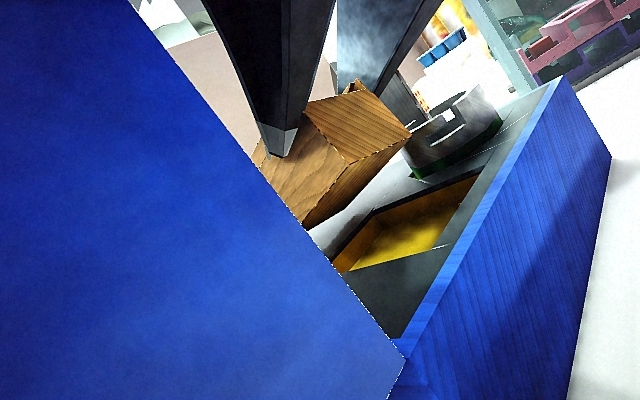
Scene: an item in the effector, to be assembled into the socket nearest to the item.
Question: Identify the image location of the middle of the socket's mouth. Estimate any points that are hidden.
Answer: [392, 225]
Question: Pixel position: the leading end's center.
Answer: [346, 191]
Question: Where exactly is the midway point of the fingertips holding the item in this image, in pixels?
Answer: [320, 141]
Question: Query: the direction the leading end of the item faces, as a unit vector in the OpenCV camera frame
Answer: [0.63, 0.75, -0.20]
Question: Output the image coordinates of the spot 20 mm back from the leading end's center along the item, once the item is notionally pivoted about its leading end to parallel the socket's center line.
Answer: [318, 151]
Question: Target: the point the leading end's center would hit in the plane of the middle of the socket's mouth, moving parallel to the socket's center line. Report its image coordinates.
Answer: [368, 223]
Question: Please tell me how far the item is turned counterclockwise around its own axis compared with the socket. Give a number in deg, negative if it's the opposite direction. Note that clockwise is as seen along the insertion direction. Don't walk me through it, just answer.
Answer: 5.7
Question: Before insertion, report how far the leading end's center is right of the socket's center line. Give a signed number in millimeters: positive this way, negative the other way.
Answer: -7.1
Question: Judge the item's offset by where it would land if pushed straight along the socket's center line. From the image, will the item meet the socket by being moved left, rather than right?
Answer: No
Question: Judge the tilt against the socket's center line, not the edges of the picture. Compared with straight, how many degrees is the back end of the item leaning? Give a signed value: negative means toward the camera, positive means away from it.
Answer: +18.4°
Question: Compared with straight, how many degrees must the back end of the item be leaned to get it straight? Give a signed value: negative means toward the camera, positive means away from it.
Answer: -18.4°
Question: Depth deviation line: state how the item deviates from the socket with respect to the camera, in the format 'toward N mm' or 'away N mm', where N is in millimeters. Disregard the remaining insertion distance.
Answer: away 22.1 mm
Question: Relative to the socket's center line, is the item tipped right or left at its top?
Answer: left
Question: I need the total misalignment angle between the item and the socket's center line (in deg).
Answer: 19.3
